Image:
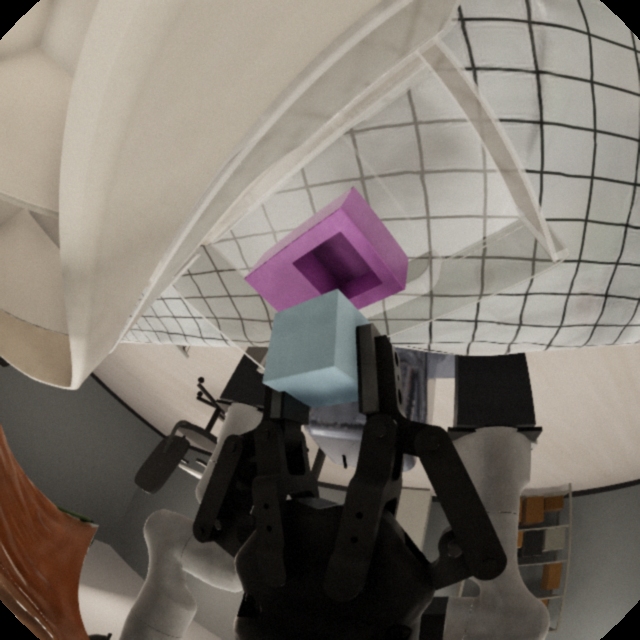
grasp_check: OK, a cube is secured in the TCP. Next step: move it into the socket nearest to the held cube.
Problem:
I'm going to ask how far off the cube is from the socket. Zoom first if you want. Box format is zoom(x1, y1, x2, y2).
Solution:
zoom(200, 210, 440, 450)
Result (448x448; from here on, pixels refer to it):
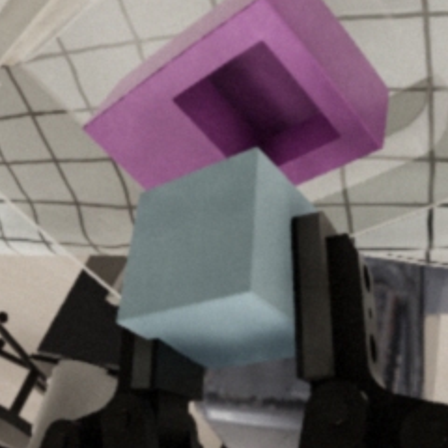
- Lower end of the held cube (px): (236, 207)
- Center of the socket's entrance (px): (254, 116)
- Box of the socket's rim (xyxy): [171, 39, 341, 180]
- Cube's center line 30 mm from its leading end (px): (228, 318)
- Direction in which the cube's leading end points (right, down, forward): [0.07, -0.82, 0.57]
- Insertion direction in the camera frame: [0.29, -0.69, 0.67]
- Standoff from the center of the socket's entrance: 32.8 mm
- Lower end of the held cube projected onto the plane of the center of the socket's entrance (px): (266, 130)
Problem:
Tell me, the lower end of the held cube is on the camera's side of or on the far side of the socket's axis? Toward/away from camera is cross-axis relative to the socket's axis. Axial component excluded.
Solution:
Far side
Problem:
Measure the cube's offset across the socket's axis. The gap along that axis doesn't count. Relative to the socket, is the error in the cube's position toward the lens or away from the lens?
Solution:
Away from the lens
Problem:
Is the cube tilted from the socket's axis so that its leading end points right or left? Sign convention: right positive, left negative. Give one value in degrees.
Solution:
-14.7
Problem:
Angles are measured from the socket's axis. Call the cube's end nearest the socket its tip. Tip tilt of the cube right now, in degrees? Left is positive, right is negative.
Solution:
+14.7°
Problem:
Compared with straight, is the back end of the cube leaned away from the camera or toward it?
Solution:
Away from the camera
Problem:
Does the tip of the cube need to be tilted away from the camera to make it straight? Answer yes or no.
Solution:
yes
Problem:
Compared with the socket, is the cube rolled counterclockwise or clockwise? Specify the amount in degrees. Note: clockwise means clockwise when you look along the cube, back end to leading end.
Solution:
Clockwise, 8.8°
